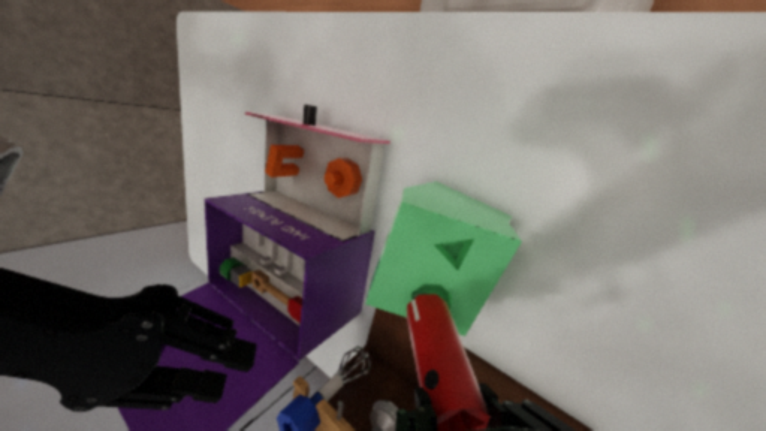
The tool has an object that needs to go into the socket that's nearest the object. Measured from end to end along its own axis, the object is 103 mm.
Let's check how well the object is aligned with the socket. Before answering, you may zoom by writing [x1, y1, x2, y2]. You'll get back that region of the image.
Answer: [340, 151, 620, 431]
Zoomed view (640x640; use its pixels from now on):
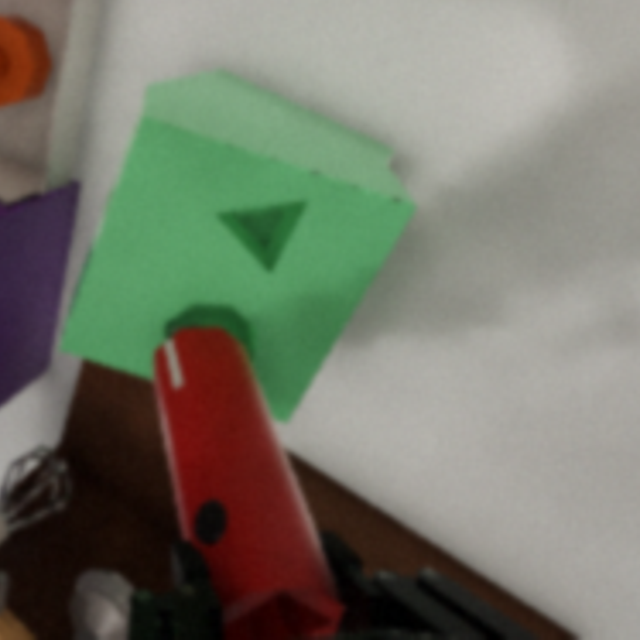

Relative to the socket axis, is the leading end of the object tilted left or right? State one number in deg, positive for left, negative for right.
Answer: 10

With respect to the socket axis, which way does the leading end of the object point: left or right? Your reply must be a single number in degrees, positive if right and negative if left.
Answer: -10

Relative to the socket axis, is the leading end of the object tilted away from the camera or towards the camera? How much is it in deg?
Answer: 5° towards

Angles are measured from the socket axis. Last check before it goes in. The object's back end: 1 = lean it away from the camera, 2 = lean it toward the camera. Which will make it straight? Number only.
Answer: 2

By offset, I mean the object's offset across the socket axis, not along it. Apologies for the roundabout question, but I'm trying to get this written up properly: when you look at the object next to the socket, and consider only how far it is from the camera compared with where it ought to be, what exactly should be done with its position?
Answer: Move it farther from the camera

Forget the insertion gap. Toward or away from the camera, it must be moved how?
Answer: Away from the camera
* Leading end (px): [189, 333]
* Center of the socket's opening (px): [209, 341]
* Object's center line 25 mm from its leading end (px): [203, 382]
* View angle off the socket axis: 40°
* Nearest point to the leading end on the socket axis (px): [210, 345]
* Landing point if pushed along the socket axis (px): [189, 328]
